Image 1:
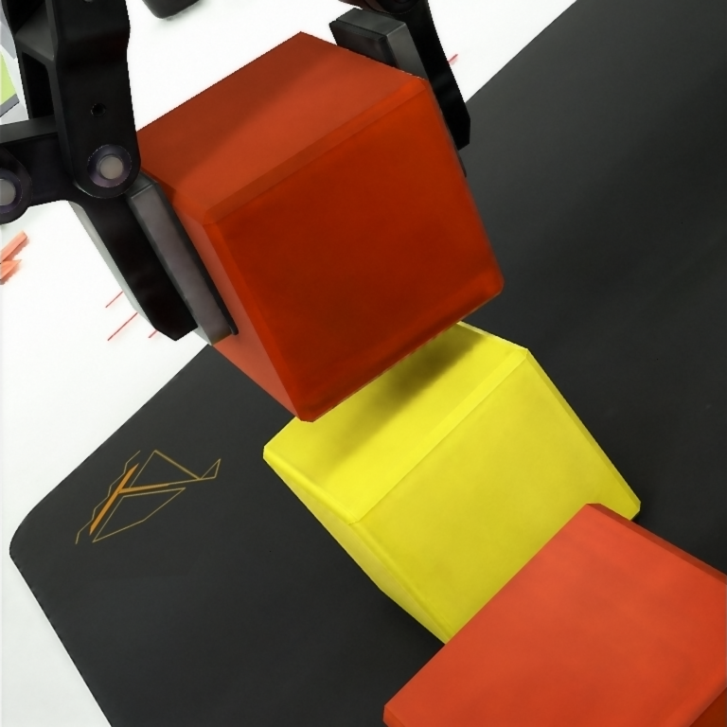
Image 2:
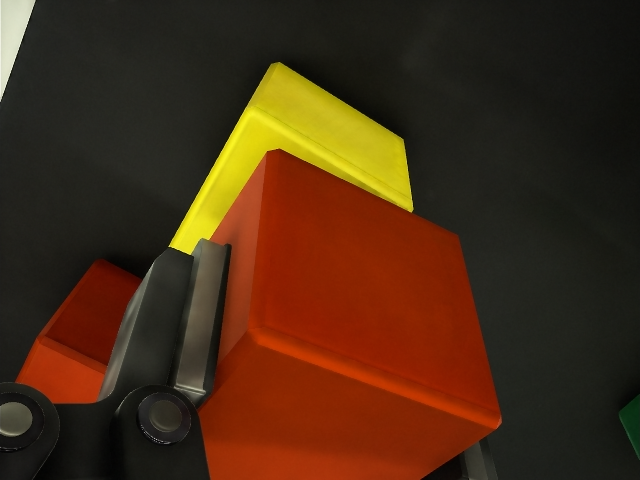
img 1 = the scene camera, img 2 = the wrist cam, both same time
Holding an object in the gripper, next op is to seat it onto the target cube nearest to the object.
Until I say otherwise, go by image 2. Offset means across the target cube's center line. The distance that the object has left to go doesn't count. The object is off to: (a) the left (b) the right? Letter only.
b
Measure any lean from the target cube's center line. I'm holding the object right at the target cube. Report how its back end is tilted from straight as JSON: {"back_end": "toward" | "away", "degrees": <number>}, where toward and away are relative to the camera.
{"back_end": "away", "degrees": 13}
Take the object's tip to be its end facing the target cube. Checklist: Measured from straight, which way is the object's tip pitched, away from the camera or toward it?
The tip is pitched 13° toward the camera.
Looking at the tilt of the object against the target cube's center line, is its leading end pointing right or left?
Left
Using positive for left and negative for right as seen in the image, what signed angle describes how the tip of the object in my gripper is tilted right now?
6°
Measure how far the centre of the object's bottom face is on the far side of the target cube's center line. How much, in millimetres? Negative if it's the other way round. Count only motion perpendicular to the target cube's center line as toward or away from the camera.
-3
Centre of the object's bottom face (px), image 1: (351, 317)
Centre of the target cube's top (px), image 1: (383, 400)
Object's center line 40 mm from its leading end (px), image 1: (278, 156)
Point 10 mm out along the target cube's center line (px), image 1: (356, 366)
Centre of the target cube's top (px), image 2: (286, 232)
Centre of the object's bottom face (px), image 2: (315, 258)
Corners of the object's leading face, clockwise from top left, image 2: (272, 141), (461, 233), (346, 345), (180, 282)
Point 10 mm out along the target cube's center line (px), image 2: (281, 250)
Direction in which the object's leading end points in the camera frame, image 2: [0.00, -0.68, 0.73]
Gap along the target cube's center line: 16 mm
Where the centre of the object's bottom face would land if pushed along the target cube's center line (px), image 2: (319, 227)
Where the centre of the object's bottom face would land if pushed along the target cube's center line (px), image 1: (394, 371)
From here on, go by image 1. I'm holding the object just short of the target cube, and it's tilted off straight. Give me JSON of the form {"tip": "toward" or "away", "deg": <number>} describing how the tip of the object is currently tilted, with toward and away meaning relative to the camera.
{"tip": "away", "deg": 8}
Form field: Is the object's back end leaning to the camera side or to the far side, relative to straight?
The back end leans 8° to the camera side.
